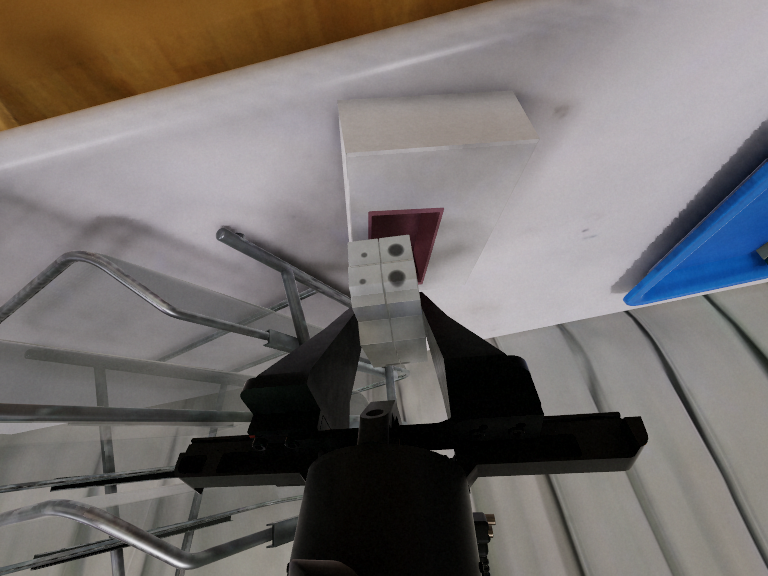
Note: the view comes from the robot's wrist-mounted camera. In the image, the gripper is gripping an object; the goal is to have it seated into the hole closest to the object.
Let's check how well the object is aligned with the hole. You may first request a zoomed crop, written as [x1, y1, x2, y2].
[270, 180, 480, 390]
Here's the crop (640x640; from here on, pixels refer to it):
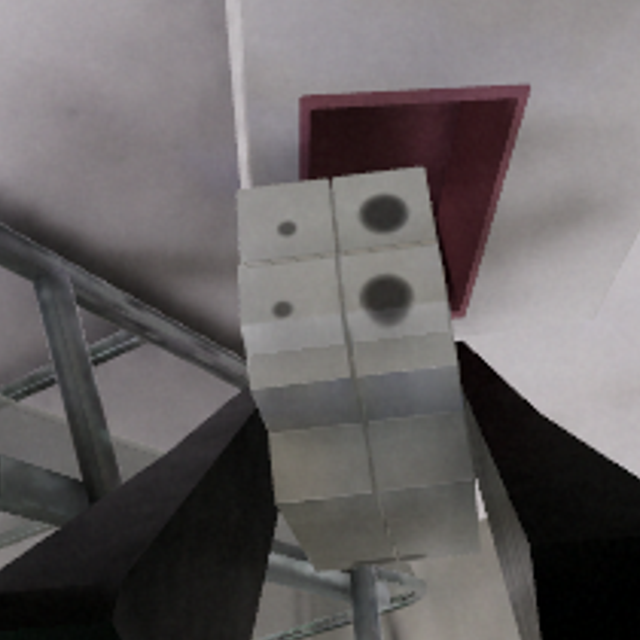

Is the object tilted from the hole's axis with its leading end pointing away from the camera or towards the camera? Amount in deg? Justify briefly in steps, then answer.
If it were straight, the object would be seen about 59° from end-on
It's seen about 56° from end-on
Its back end leans 59 - 56 = 3° towards the camera, so its leading end points away from the camera
=> away, 3 degrees

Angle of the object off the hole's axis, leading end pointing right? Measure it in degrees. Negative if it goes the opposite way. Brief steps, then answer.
Leading end at [355, 282]
50 mm back along its center line: [384, 519]
If it were straight, that would be at [401, 522]
The difference has a component of 15.6 px left
At about 5.73 px/mm, that's 15.6 / 5.73 = 2.7 mm
Its back end leans asin(2.7 / 50) = 3° that way, so its leading end points right
=> 3

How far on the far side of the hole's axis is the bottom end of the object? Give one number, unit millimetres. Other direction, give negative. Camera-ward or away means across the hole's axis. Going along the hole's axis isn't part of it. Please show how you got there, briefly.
Leading end at [355, 282], hole at [397, 227]
Gap along the axis ≈ 12.9 mm
Pushed straight in, it lands at [345, 228]
Its miss has a component of 9.7 px towards the camera
Scale that way ≈ 2.68 px/mm
Offset = 9.7 / 2.68 = 3.6 mm
=> -3.6

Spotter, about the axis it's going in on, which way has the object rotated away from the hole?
Counterclockwise

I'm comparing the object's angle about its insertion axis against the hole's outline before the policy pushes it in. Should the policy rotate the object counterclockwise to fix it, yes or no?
No.

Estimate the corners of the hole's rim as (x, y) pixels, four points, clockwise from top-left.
[309, 110], [521, 89], [460, 311], [306, 329]

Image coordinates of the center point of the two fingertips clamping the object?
[369, 364]

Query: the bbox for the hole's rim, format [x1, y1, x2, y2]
[306, 89, 521, 329]
